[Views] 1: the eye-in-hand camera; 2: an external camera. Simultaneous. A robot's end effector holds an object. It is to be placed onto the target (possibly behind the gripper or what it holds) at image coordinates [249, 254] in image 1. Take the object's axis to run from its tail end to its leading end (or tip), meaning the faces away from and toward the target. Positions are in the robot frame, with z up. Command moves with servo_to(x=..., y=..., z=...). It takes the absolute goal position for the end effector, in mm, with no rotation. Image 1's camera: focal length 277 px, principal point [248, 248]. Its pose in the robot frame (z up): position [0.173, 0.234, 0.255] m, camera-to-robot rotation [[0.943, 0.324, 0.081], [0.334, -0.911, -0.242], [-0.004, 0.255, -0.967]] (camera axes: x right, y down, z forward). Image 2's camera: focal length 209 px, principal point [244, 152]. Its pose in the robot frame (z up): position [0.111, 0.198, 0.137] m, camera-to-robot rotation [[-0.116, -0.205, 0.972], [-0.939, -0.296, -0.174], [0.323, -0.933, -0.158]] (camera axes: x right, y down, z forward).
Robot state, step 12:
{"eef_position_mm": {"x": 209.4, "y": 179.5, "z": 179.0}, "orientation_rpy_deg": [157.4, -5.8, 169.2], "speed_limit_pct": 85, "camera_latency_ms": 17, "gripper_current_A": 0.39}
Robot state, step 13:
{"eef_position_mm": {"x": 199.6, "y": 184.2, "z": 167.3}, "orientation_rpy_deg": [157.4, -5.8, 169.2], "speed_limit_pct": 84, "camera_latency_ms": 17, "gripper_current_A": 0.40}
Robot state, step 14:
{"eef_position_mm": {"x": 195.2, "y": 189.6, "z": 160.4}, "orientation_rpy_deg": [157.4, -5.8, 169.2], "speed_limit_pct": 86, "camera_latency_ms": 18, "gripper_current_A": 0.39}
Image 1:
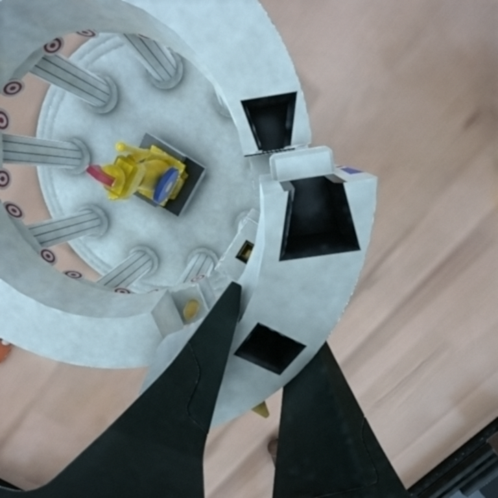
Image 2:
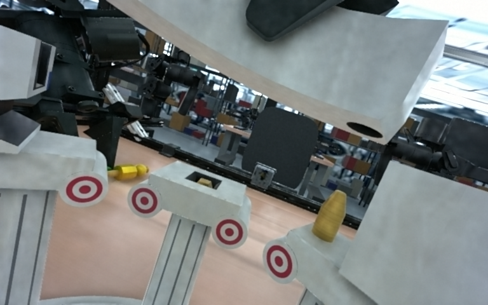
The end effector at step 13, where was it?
{"x": 199.6, "y": 184.2, "z": 167.3}
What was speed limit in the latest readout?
86%
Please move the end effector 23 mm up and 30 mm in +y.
servo_to(x=195.2, y=219.6, z=183.4)
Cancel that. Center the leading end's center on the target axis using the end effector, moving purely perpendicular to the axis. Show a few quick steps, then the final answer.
Now at {"x": 195.2, "y": 189.6, "z": 160.4}
Move by {"x": -0.8, "y": 1.9, "z": 0.0}
x: 195.2 - 0.8 = 194.4
y: 189.6 + 1.9 = 191.5
z: 160.4 + 0.0 = 160.4
=> servo_to(x=194.4, y=191.5, z=160.4)
